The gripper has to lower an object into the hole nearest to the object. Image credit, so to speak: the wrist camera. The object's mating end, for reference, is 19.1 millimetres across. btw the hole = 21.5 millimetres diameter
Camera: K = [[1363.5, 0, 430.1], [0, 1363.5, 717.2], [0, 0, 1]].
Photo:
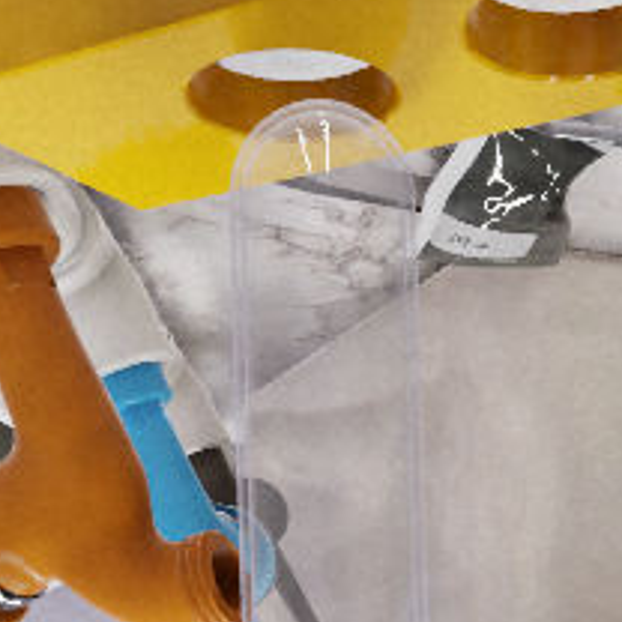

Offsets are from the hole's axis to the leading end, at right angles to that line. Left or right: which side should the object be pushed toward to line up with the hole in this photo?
left
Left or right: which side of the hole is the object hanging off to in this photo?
right
